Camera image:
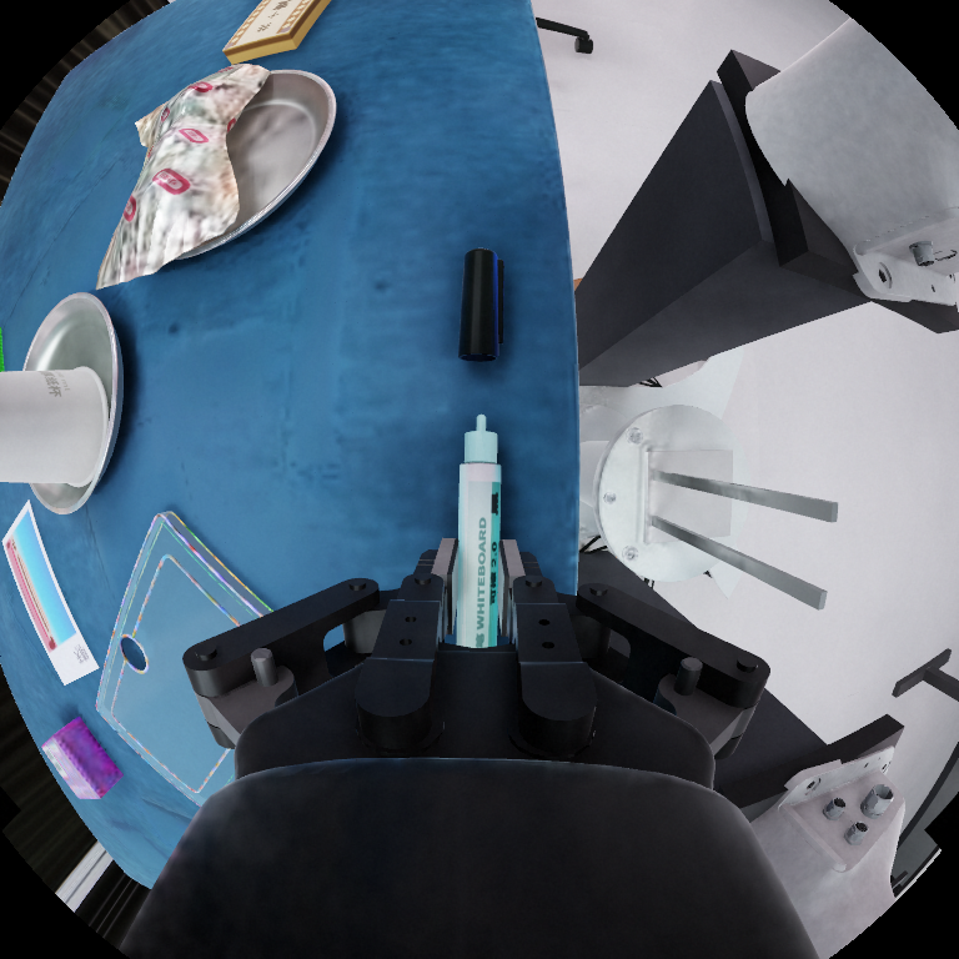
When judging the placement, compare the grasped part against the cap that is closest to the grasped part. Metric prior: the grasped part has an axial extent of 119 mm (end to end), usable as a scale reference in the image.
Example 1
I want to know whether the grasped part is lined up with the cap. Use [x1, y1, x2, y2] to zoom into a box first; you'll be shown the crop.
[350, 310, 610, 570]
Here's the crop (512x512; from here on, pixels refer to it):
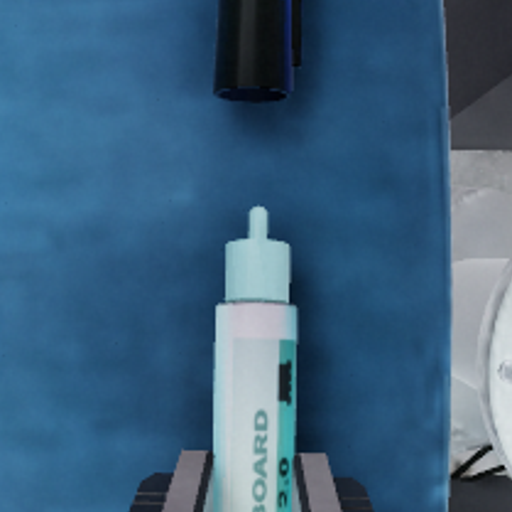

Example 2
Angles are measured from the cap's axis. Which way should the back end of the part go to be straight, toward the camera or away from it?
Away from the camera, by 9°.

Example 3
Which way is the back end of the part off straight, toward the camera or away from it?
Toward the camera, by 9°.

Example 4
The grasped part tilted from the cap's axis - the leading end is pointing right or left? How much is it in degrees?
0°

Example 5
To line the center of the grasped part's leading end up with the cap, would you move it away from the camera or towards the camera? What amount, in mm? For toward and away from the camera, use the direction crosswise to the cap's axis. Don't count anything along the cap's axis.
Unclear from this view: probably between 5 mm towards and 5 mm away. I'd look again from closer, or from another side.

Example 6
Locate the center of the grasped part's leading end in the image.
(258, 206)

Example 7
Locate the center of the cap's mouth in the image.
(252, 95)

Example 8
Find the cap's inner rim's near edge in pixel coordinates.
(252, 88)

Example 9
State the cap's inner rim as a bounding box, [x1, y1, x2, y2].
[218, 88, 286, 102]

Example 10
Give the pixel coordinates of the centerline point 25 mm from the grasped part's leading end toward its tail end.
(256, 332)

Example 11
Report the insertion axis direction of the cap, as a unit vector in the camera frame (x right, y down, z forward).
[0.02, -1.00, -0.09]

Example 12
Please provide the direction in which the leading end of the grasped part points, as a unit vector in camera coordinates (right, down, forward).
[0.02, -1.00, 0.06]

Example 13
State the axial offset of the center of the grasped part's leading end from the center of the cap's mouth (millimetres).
23

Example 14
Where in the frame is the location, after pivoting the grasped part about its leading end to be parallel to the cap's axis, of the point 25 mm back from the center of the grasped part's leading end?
(256, 331)

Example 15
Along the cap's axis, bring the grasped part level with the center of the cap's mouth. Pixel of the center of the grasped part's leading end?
(261, 93)

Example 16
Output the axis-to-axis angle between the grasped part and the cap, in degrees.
9
